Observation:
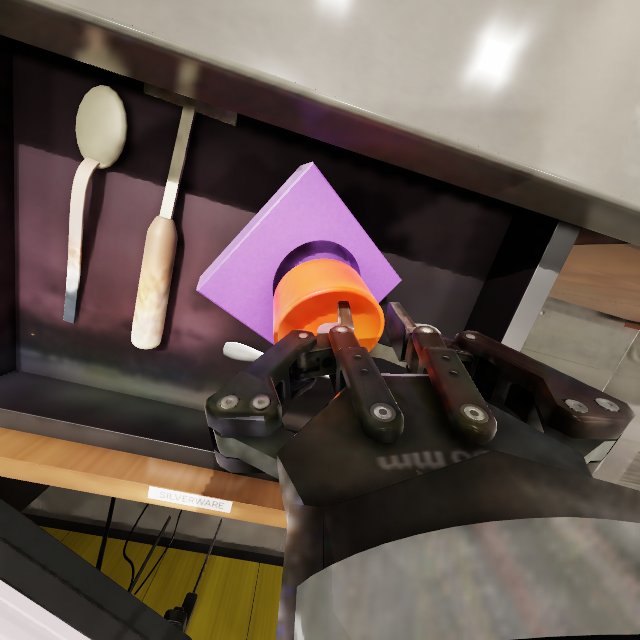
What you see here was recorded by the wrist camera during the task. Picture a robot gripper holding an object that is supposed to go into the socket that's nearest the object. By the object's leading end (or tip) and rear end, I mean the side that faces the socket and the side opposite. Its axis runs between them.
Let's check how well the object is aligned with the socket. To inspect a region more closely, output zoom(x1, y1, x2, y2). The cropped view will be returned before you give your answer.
zoom(180, 190, 380, 390)
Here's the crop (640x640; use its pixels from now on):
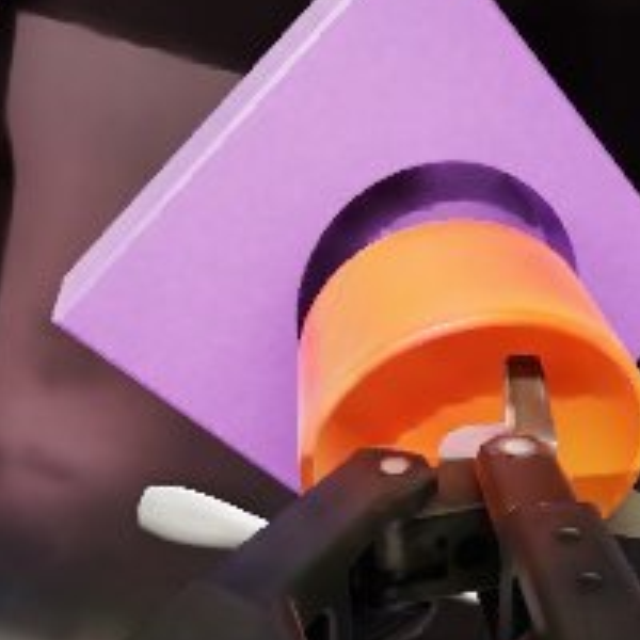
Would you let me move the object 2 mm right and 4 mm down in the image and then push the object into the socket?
Not yet. That move goes the wrong way. Tilt the object's rear end 7.1° right and 14.3° up in the image, pivoting on its leading end. Shift the object 2 mm right and 4 mm up in the image. Then slide it straight in.
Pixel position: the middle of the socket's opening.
[444, 313]
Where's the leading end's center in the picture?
[445, 347]
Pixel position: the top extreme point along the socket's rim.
[444, 160]
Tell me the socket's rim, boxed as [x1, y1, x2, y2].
[296, 160, 578, 445]
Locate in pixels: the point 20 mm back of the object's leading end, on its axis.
[465, 412]
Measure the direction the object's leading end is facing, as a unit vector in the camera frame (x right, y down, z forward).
[-0.18, -0.64, 0.75]
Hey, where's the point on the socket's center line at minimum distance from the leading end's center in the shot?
[456, 325]
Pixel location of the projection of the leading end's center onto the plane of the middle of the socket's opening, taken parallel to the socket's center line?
[434, 334]
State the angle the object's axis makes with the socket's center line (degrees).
16.0°
